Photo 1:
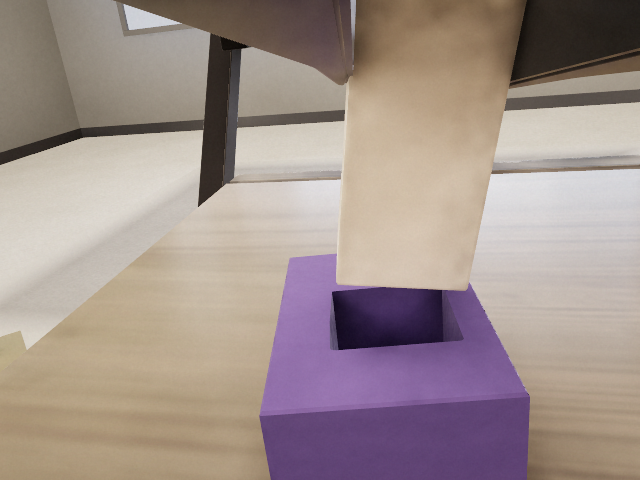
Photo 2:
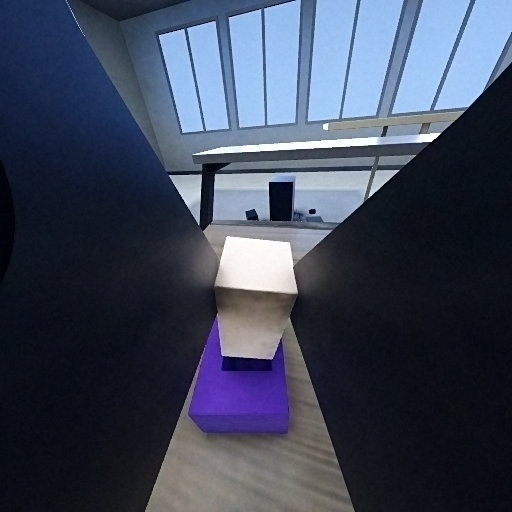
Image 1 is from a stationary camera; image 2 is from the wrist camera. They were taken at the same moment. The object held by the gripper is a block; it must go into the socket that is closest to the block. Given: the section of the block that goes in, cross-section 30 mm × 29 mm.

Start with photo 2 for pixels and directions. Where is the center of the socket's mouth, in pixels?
(247, 346)

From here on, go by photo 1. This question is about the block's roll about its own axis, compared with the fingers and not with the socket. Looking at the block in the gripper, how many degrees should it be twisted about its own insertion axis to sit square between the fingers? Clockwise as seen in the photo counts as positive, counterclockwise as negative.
-2°

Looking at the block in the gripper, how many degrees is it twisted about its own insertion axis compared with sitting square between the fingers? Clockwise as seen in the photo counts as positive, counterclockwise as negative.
2°

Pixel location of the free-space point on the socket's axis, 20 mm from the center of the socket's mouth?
(385, 240)

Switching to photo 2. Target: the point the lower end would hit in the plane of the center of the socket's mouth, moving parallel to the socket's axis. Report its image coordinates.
(251, 346)

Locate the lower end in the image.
(249, 333)

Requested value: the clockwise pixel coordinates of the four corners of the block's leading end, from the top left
(229, 310), (271, 314), (272, 360), (221, 356)

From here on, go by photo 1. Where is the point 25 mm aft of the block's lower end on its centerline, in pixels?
(410, 161)

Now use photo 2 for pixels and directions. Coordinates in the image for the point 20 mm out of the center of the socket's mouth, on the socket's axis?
(244, 328)

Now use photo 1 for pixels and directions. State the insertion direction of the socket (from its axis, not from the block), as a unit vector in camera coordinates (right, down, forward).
[0.11, 0.93, 0.36]

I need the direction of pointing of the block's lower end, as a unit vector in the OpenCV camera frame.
[-0.06, 0.88, 0.48]

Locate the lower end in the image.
(396, 258)

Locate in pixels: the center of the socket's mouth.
(390, 313)

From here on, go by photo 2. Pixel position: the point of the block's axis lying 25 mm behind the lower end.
(252, 312)

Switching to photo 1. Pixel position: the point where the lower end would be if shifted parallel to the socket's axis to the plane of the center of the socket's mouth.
(399, 312)

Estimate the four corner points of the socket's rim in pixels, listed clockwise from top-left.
(330, 291), (441, 282), (465, 340), (329, 350)

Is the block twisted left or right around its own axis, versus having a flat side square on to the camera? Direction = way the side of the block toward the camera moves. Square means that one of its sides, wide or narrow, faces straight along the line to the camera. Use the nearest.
Right

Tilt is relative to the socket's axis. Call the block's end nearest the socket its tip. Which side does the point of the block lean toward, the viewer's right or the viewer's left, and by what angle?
The viewer's left, 10°

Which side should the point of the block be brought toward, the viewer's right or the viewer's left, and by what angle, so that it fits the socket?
The viewer's right, 10°

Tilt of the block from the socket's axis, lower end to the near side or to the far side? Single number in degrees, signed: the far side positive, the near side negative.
6

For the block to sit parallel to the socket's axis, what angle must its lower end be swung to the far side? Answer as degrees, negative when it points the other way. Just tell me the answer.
-6
